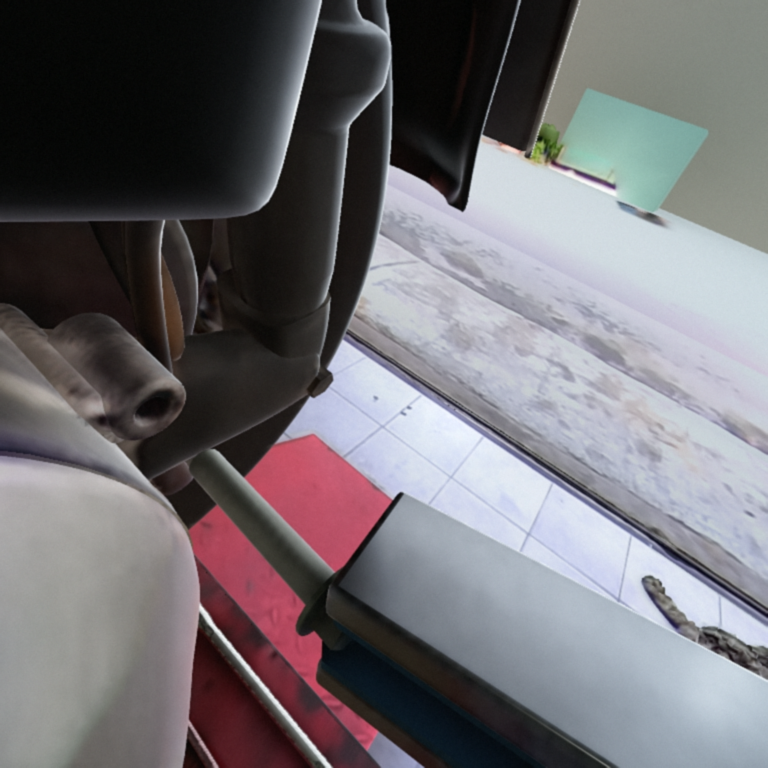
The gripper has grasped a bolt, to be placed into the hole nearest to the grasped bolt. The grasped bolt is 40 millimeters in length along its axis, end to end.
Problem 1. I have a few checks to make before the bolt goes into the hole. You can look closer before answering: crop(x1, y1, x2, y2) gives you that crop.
crop(40, 280, 330, 570)
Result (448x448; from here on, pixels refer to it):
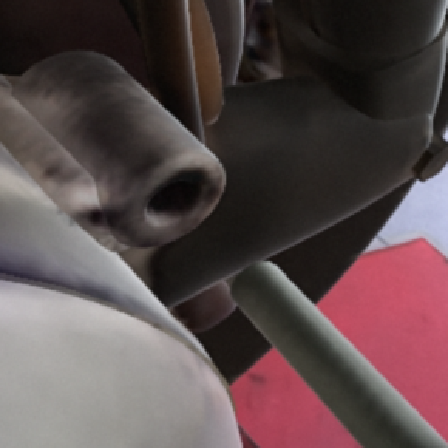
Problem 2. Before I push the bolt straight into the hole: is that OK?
No. Swing the bolt's rear end 7° to the far side, pivoting on its leading end. Then guide it straight in.
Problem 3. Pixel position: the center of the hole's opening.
(173, 203)
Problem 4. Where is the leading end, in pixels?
(251, 279)
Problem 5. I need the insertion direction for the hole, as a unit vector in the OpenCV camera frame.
[-0.76, -0.56, 0.34]
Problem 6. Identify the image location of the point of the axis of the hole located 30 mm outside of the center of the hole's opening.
(327, 358)
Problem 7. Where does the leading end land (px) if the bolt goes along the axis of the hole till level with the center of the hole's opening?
(174, 201)
